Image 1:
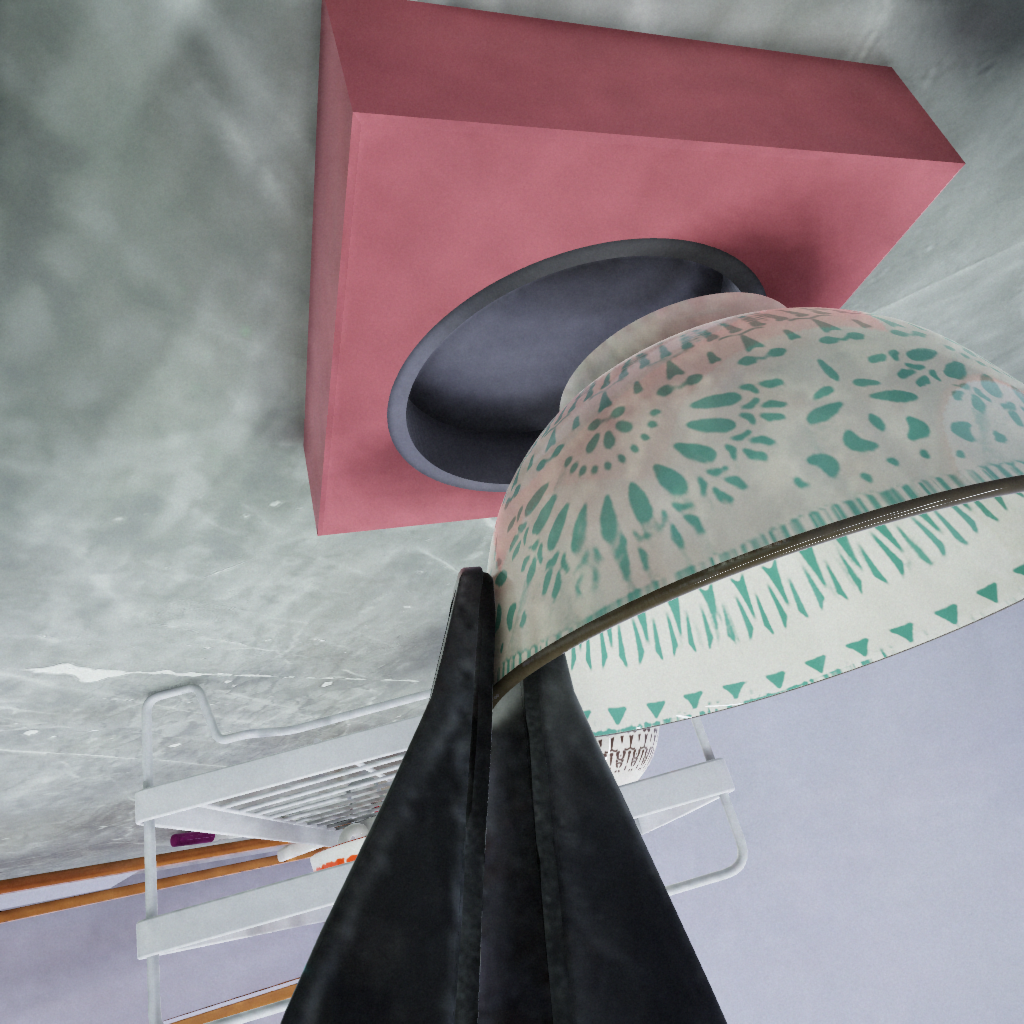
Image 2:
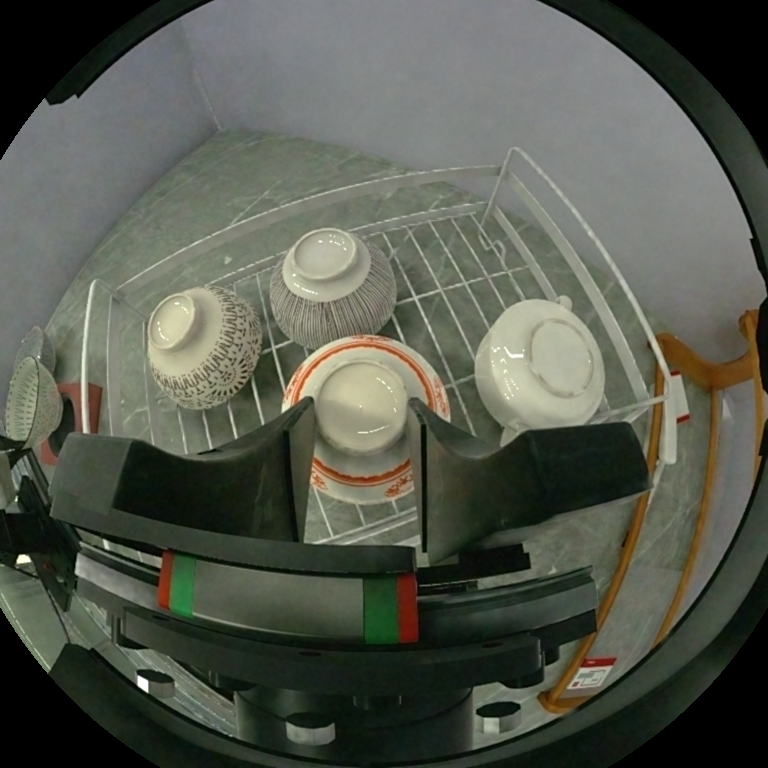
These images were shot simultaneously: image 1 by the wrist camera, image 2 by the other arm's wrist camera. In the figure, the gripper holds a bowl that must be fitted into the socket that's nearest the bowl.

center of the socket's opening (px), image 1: (579, 391)
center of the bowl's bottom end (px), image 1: (675, 378)
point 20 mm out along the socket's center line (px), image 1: (606, 464)
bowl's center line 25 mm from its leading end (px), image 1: (716, 474)
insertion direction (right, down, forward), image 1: [-0.25, -0.87, 0.43]
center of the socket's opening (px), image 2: (60, 424)
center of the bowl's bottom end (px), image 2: (54, 411)
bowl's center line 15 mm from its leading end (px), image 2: (46, 409)
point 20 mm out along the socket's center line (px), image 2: (49, 422)
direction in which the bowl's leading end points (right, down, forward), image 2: [-0.02, 0.24, 0.97]
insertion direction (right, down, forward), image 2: [-0.02, 0.25, 0.97]
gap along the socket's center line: 7 mm
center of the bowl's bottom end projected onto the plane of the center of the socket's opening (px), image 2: (57, 412)
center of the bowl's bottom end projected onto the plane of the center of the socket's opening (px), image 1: (664, 353)
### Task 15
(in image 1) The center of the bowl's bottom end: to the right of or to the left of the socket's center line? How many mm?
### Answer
21 mm right
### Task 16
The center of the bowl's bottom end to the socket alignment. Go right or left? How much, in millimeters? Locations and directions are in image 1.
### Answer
21 mm left
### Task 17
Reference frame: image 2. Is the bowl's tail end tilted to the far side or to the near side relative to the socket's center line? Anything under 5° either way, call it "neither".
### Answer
neither
